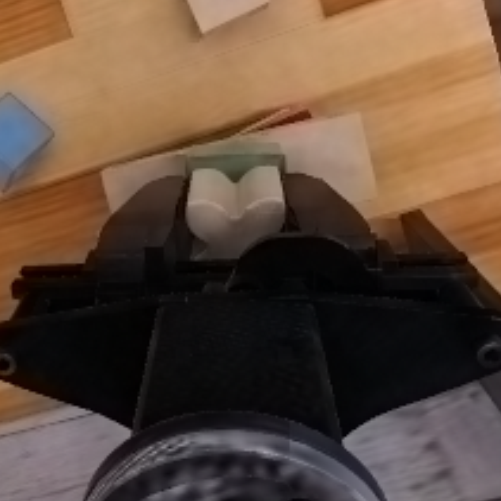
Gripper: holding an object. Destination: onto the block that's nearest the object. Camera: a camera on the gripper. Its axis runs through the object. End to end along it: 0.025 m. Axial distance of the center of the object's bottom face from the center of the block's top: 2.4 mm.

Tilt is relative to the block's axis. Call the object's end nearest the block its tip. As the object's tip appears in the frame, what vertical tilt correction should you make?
Tip tilted down
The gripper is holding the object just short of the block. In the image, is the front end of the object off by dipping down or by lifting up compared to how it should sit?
up
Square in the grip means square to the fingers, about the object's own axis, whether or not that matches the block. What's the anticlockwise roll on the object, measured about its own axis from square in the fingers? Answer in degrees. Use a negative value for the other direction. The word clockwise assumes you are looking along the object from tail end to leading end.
-1
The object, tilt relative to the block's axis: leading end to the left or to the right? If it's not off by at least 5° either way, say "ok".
ok
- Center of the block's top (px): (237, 204)
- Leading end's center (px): (236, 206)
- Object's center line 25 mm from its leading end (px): (236, 246)
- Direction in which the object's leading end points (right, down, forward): [0.09, -0.31, 0.94]
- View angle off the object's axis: 23°
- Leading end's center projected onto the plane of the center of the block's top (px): (236, 204)
